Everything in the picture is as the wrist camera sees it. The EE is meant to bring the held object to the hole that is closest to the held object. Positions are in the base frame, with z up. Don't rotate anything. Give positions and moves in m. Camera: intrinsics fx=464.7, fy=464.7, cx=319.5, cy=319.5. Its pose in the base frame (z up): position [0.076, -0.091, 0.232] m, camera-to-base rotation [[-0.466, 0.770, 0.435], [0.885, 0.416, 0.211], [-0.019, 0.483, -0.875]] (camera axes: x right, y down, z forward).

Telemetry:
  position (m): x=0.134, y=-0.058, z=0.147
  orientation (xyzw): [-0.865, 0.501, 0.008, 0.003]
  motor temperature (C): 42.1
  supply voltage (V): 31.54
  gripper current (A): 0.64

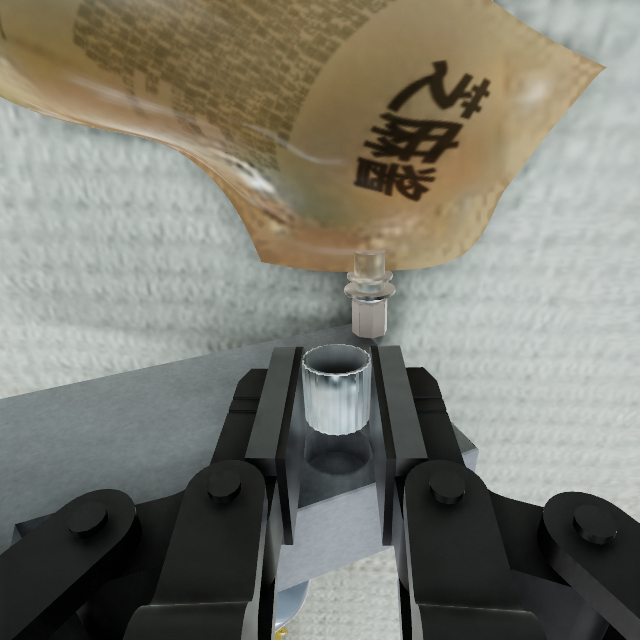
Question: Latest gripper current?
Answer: 0.64 A

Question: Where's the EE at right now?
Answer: x=0.134, y=-0.058, z=0.147

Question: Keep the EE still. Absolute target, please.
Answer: x=0.134, y=-0.058, z=0.147
